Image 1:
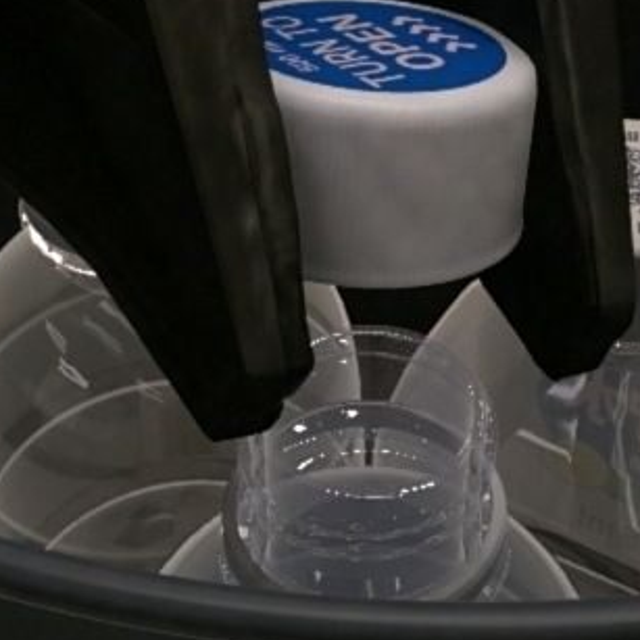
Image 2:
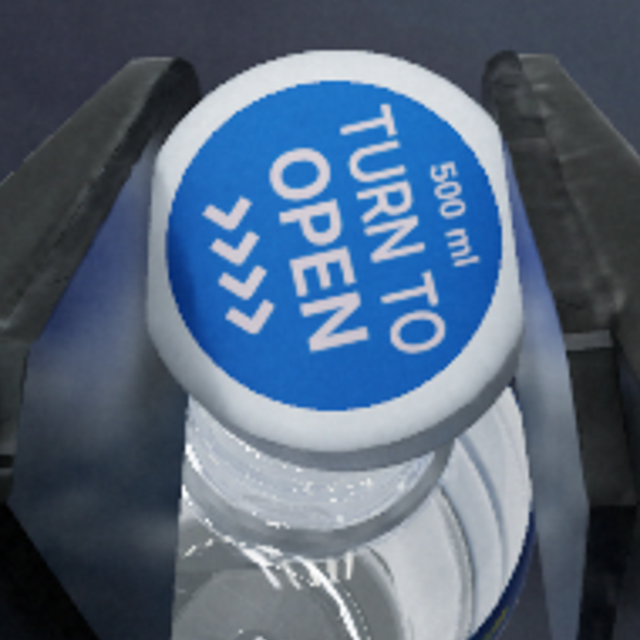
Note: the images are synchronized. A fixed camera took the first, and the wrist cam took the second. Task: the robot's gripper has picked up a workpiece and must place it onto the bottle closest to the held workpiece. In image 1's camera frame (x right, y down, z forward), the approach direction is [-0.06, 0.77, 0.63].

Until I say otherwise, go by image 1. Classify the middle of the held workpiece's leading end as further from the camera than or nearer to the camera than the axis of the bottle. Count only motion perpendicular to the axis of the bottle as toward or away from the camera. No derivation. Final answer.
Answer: Further
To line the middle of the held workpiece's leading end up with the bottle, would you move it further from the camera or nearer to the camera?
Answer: Nearer
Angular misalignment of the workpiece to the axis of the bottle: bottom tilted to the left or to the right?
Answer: Left
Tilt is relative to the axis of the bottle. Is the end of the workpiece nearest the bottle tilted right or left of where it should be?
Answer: left
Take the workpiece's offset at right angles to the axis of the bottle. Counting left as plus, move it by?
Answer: -1.5 mm
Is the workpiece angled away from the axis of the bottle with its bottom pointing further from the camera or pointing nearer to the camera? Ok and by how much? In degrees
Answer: Nearer, 14°
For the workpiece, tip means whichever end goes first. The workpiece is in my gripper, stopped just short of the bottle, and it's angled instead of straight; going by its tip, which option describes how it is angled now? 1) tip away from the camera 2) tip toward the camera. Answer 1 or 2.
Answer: 2
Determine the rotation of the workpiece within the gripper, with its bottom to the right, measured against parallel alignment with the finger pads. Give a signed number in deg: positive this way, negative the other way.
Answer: 0
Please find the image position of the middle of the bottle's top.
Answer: (368, 404)
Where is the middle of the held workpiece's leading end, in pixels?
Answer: (357, 209)
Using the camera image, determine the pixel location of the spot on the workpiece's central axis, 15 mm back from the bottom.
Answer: (369, 58)
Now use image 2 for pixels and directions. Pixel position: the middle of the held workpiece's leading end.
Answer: (347, 281)
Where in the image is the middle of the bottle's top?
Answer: (319, 350)
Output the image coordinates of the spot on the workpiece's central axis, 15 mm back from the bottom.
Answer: (334, 246)
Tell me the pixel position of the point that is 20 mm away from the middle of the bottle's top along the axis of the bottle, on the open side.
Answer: (335, 274)
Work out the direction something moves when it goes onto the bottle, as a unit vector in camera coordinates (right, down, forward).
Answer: [-0.12, 0.47, 0.88]
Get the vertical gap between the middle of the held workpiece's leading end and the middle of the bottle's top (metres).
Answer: 0.0243 m
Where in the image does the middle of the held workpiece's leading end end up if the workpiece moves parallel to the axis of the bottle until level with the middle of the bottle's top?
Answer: (326, 373)
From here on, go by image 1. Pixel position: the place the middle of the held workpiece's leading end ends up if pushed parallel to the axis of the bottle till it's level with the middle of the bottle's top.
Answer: (354, 391)
